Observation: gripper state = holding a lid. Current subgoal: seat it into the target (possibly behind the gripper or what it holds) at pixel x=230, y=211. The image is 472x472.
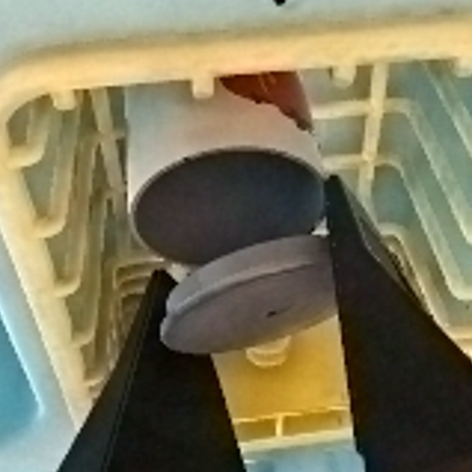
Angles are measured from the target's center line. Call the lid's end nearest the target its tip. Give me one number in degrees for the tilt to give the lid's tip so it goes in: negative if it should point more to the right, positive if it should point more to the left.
-8°
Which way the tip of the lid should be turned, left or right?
It should be turned to the right.
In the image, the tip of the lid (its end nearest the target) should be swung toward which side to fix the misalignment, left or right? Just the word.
right
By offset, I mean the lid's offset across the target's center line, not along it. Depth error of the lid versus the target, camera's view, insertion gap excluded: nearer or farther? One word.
farther
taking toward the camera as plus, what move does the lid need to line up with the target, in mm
+6.0 mm
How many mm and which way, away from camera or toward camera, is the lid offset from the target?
6.0 mm away from the camera.
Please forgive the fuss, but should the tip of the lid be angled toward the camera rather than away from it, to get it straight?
No
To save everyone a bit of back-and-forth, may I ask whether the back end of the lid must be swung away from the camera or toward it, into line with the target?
Toward
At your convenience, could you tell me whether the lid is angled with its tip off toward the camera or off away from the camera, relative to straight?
Toward
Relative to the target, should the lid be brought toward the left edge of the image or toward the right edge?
It should be brought toward the left edge.
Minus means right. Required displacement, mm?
4.4 mm
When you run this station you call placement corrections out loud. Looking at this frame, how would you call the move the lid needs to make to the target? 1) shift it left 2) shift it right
1
